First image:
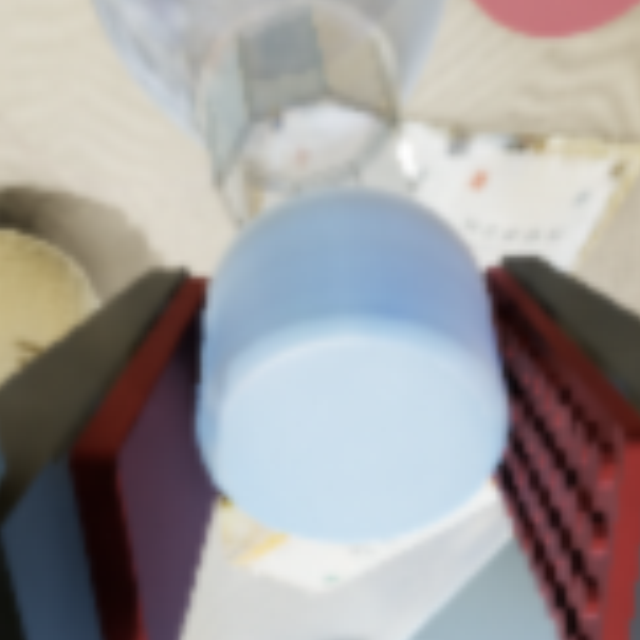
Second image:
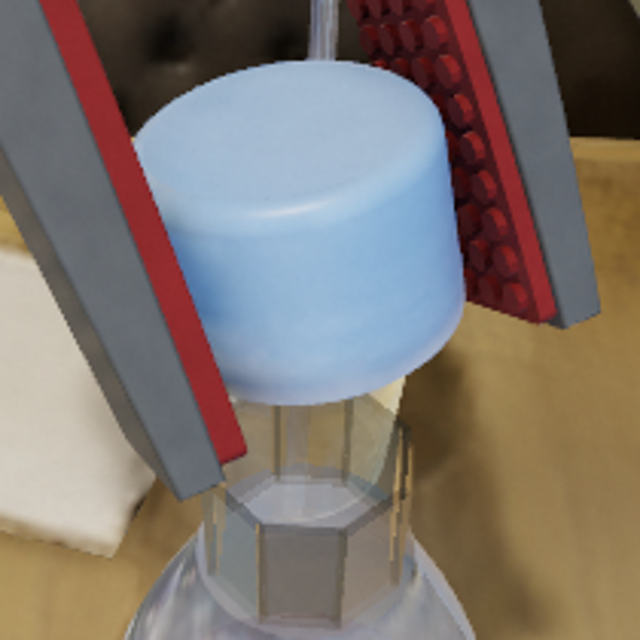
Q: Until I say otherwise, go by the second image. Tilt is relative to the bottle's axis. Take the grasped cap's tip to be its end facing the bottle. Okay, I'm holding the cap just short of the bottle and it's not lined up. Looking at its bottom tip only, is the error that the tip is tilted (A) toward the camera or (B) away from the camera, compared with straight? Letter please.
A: A

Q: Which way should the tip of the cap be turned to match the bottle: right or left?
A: Left
